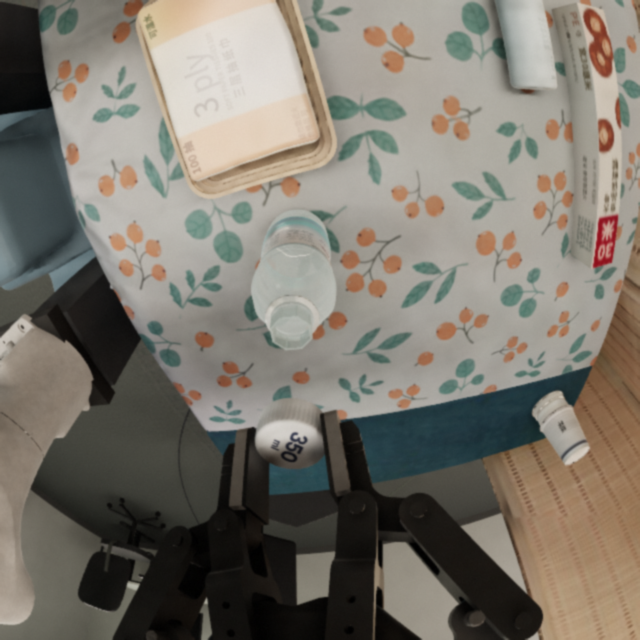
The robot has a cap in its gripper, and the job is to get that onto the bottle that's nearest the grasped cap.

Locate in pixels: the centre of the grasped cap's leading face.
(293, 423)
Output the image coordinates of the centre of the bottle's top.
(291, 333)
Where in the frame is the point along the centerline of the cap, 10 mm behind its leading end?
(291, 440)
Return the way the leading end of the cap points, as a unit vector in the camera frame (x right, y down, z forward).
[0.01, -0.41, 0.91]
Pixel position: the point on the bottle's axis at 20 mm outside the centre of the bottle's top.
(290, 357)
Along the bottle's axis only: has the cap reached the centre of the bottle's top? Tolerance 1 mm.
No
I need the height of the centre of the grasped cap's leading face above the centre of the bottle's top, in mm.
56.8 mm
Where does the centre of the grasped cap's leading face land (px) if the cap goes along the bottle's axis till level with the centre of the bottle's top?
(295, 343)
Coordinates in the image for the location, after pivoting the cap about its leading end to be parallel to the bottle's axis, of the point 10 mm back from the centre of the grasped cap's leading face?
(292, 442)
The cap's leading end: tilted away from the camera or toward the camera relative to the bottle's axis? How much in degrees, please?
Away, 10°
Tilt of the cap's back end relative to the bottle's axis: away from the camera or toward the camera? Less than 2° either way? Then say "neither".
Toward
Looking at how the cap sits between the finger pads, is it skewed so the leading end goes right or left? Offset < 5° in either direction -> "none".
none
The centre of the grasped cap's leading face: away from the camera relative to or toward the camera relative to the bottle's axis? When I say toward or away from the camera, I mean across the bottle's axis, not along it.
Away
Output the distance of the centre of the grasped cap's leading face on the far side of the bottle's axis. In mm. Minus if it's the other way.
+6.8
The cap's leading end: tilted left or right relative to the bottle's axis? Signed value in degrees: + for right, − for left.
+4
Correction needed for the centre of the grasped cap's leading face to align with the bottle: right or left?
Left
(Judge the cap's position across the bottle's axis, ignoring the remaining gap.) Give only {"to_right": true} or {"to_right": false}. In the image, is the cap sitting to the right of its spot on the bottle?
{"to_right": true}
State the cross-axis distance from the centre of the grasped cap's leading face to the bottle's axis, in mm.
7.2 mm
